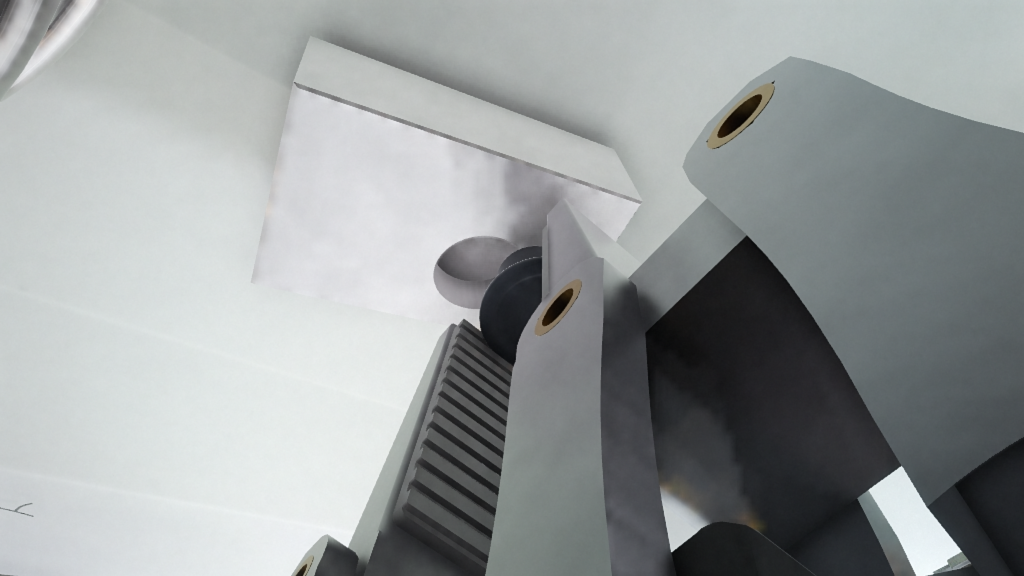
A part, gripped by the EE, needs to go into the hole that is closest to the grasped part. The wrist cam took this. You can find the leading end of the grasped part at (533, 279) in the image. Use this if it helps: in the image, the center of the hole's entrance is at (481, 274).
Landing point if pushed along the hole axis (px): (529, 263)
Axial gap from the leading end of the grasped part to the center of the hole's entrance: 5 mm

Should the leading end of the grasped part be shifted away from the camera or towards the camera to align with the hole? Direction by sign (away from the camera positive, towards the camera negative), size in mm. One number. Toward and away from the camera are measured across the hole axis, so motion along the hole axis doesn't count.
0
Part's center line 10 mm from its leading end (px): (539, 301)

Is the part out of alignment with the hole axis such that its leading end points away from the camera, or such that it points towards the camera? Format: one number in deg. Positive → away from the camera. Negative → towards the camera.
14

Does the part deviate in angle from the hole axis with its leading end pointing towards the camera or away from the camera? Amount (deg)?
14° away
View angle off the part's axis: 28°
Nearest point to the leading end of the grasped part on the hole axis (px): (483, 290)
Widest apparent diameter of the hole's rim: 95 px
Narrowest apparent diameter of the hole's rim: 72 px
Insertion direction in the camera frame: [-0.13, -0.66, 0.74]
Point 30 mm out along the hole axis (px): (496, 376)
